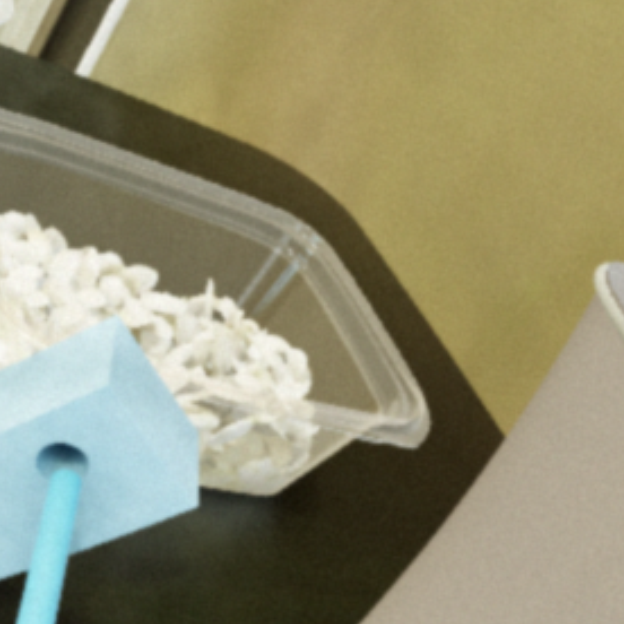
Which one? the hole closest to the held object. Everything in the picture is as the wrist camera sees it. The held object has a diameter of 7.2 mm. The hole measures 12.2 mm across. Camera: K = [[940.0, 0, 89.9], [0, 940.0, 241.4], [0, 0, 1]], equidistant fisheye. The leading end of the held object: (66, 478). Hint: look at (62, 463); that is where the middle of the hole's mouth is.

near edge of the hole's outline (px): (66, 443)
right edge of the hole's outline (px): (89, 468)
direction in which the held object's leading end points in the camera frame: [0.12, -0.48, 0.87]
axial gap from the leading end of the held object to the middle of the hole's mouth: 2 mm
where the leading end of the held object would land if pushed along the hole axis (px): (67, 473)

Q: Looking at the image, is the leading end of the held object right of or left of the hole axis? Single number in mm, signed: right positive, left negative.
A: 2

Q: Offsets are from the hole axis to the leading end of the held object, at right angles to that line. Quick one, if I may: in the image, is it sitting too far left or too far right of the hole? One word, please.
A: right

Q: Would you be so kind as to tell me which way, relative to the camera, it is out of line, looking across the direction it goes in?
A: Away from the camera

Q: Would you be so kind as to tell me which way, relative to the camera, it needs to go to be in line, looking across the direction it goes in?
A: Toward the camera

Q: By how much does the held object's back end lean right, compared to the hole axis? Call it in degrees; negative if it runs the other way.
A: -1

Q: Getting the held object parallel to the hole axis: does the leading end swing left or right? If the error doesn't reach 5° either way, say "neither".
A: neither

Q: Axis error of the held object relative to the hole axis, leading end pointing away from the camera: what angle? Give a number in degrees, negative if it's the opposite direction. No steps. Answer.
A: -3

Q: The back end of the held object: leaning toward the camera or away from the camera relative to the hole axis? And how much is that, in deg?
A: away, 3°
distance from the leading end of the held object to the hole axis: 3 mm
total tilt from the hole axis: 3°
